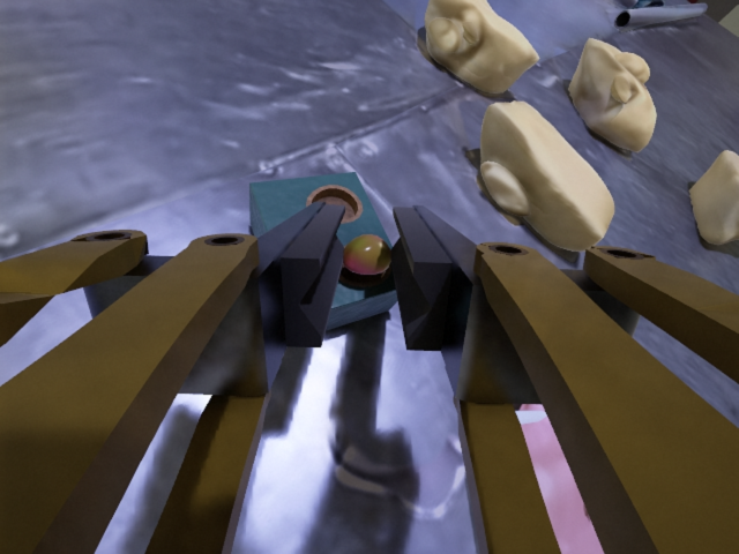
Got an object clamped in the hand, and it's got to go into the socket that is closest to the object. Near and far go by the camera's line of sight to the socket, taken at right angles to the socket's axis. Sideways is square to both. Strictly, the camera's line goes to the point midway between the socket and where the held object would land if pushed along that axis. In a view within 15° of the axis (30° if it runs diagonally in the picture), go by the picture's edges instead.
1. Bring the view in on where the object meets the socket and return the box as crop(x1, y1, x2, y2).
crop(310, 200, 430, 320)
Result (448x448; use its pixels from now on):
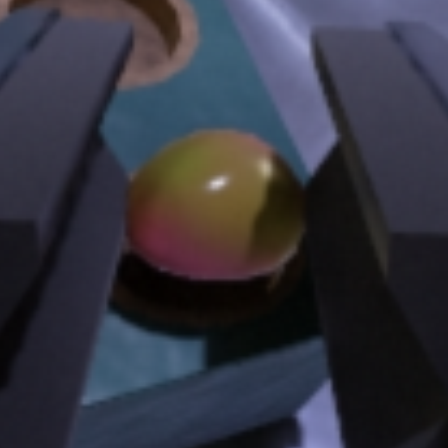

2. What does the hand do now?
Shift the object 2.8 mm farther from the camera. Then push it straight in.
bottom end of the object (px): (208, 222)
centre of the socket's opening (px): (196, 244)
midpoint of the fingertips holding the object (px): (219, 122)
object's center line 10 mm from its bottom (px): (235, 172)
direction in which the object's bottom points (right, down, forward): [-0.28, 0.46, 0.84]
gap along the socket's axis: 9.1 mm
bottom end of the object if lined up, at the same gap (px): (219, 203)
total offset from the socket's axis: 2.8 mm
